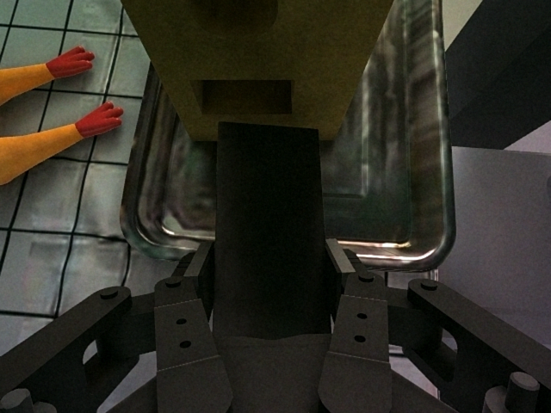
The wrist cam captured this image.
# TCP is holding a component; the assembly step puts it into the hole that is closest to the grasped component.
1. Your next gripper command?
Tilt the component's back end 5° farther from the camera, pivoting on its leading end. Turn it 9° counterclockwise, as seen from its back end. Shift the component 10.7 mm left and 5.5 mm closer to the camera. Then slide it straight in.

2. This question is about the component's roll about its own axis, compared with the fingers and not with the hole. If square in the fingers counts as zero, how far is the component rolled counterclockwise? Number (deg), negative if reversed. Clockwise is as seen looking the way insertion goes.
-8

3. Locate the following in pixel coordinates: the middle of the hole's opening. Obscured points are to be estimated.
[244, 98]

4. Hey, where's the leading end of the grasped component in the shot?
[265, 139]

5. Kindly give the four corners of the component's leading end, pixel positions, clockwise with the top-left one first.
[218, 119], [320, 127], [304, 156], [217, 151]

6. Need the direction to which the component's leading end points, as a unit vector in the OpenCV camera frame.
[-0.02, -0.94, 0.33]

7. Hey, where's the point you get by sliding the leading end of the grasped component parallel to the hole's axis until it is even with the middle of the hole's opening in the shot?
[265, 104]

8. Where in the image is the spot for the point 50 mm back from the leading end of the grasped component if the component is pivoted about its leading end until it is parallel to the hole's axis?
[266, 236]

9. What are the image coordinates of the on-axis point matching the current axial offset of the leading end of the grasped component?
[244, 134]
